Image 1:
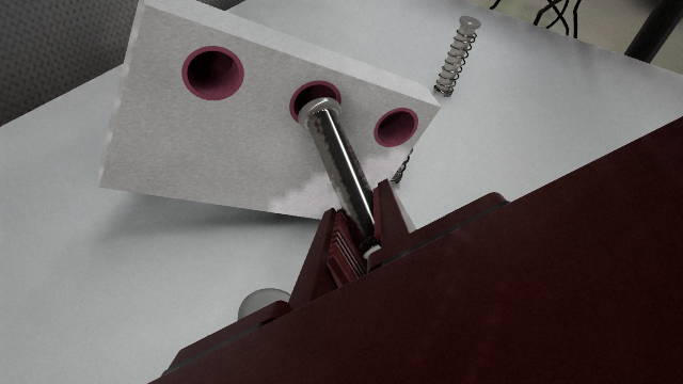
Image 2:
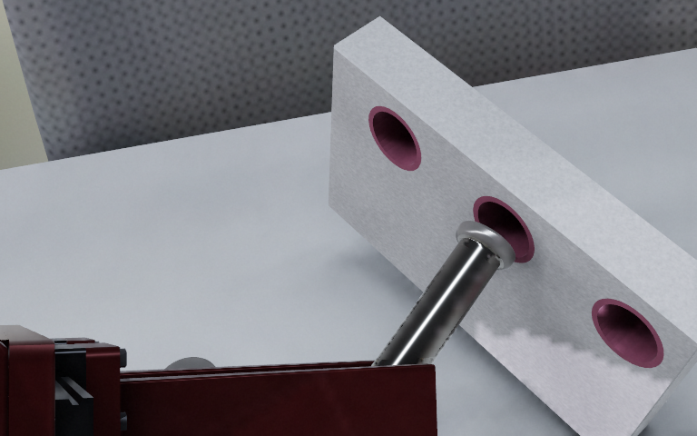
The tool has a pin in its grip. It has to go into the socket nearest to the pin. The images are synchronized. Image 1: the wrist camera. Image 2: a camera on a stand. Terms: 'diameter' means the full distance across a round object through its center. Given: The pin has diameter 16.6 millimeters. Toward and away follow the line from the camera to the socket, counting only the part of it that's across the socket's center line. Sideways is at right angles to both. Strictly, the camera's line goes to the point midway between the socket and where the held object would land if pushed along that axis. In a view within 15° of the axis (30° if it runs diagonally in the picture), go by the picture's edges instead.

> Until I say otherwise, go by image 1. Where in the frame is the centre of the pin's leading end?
(318, 111)

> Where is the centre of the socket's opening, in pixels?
(315, 104)

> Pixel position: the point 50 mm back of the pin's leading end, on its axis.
(368, 225)

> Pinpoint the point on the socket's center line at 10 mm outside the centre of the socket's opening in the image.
(322, 119)

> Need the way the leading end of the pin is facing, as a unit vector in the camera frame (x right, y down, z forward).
[-0.35, -0.83, 0.44]

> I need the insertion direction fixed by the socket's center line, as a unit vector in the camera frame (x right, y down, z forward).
[-0.30, -0.67, 0.68]

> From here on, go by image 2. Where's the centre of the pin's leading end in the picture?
(488, 240)

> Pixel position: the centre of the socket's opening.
(503, 229)

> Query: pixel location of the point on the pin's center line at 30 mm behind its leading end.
(423, 333)

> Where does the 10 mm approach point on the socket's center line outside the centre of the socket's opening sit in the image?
(476, 251)

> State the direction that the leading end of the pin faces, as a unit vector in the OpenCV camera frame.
[0.58, -0.76, 0.30]

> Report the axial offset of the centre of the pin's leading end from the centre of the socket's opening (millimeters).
5 mm

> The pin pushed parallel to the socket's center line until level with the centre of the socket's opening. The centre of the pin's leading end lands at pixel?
(502, 229)

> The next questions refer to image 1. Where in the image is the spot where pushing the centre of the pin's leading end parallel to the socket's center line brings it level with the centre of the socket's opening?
(314, 104)

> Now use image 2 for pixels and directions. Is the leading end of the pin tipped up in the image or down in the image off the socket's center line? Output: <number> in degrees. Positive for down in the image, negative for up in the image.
-14

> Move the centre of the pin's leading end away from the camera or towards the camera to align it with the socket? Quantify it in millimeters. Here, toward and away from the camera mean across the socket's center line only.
0 mm

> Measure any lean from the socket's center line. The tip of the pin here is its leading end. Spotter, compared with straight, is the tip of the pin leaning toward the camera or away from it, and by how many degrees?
Toward the camera, 8°

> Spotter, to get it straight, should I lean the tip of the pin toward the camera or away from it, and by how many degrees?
Away from the camera, 8°

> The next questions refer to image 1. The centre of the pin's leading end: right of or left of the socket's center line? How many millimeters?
0 mm
